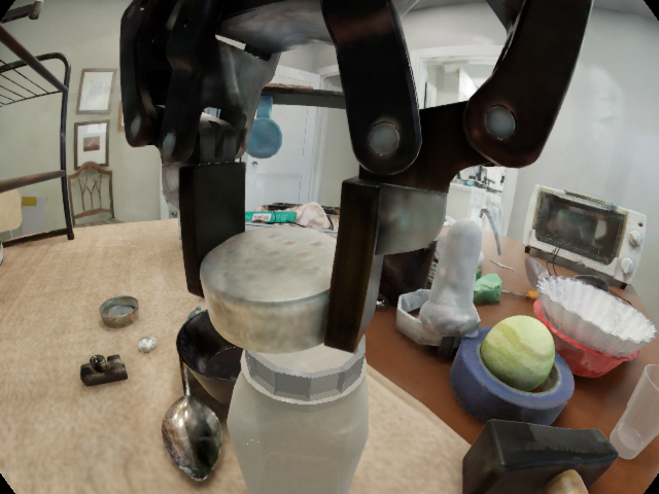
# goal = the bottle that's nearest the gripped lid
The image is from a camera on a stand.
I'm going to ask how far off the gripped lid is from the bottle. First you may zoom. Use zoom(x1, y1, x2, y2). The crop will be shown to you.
zoom(160, 170, 480, 490)
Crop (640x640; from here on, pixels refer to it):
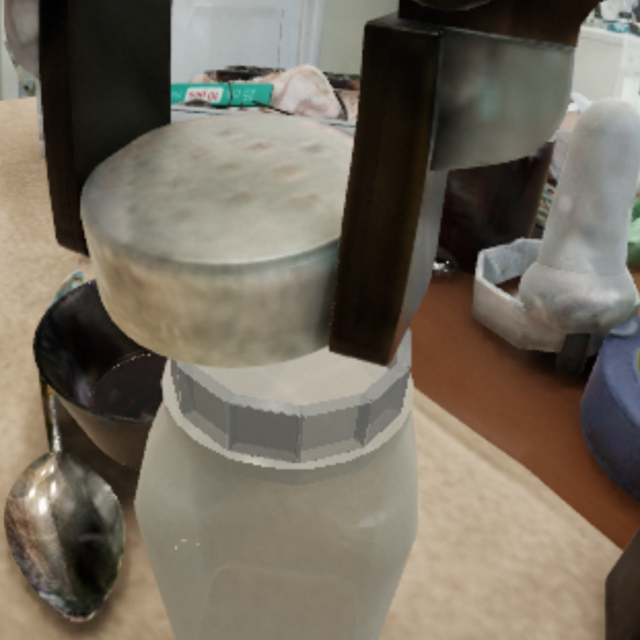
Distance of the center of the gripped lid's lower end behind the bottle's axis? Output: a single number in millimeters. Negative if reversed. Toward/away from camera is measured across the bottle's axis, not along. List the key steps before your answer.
Lower end at (241, 267), bottle at (291, 331)
Gap along the axis ≈ 7.9 mm
Pushed straight on, it lands at (240, 313)
Its miss has a component of 15.3 px away from the viewer
Scale that way ≈ 3.8 px/mm
Offset = 15.3 / 3.8 = 4.0 mm
Answer: 4.0
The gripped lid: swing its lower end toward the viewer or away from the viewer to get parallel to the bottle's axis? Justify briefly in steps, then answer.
If it were straight, the gripped lid would be seen about 61° from end-on
It's seen about 52° from end-on
Its top leans 61 - 52 = 9° toward the viewer, so its lower end points away from the viewer
Answer: toward
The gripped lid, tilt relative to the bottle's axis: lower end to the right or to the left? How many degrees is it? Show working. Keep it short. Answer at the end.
Lower end at (241, 267)
10 mm back along its center line: (237, 208)
If it were straight, that would be at (243, 202)
The difference has a component of 5.2 px to the left
At about 7.38 px/mm, that's 5.2 / 7.38 = 0.7 mm
Its top leans asin(0.7 / 10) = 4° that way, so its lower end points to the right
Answer: 4° right
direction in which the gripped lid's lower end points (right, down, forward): [-0.04, 0.90, 0.44]
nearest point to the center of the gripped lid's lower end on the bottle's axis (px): (294, 284)
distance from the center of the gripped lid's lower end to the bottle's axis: 8.6 mm
